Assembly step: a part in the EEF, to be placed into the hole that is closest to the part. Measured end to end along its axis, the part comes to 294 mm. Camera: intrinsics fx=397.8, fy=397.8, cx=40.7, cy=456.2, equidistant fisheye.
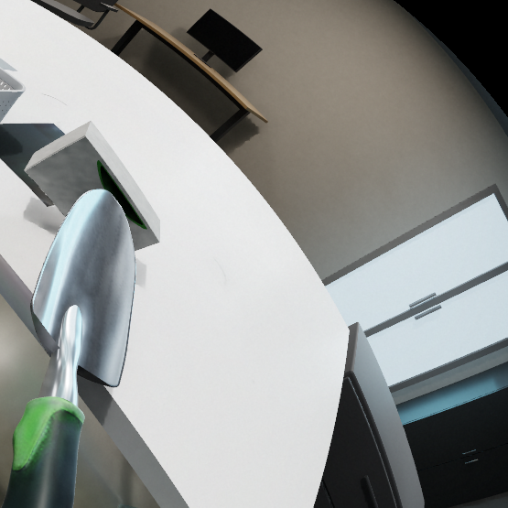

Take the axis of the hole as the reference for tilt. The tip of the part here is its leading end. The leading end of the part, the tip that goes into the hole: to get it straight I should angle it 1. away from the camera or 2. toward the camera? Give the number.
1
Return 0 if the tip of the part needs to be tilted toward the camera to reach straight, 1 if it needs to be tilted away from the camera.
1
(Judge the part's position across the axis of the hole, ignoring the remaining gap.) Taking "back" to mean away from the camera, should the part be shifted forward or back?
back
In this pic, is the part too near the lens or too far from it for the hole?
Too near
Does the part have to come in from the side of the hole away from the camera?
No
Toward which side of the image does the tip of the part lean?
Right
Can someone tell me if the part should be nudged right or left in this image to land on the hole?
It should be nudged right.
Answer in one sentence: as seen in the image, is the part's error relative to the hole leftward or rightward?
Its error is leftward.
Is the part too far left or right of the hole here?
left
